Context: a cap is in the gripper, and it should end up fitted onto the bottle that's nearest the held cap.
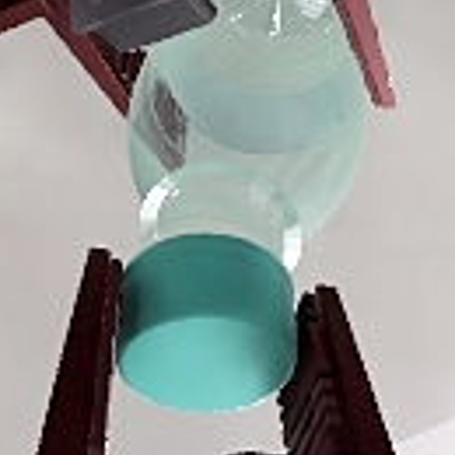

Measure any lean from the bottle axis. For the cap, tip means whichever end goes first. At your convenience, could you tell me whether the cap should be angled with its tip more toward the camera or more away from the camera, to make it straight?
Away

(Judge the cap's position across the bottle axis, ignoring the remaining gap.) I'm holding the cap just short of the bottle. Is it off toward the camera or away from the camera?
It's off away from the camera.

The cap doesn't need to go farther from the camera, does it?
No, it doesn't.

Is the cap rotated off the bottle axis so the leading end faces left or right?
Left

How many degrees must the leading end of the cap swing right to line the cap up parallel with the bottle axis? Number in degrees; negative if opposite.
10.7

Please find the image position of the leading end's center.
x=205, y=294

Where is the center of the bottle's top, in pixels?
x=219, y=237

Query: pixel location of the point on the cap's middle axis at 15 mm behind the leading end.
x=205, y=359

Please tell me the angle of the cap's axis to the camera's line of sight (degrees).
49.7°

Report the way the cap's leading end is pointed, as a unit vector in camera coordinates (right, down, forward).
[-0.03, -0.66, 0.75]

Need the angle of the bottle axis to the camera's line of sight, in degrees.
34.9°

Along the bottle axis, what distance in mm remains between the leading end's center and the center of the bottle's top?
16.0 mm

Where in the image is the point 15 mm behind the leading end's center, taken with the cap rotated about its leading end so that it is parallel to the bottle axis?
x=192, y=347

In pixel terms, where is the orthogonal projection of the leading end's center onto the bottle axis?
x=207, y=284

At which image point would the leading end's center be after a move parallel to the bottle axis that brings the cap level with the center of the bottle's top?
x=217, y=247

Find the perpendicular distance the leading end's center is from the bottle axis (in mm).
2.4 mm
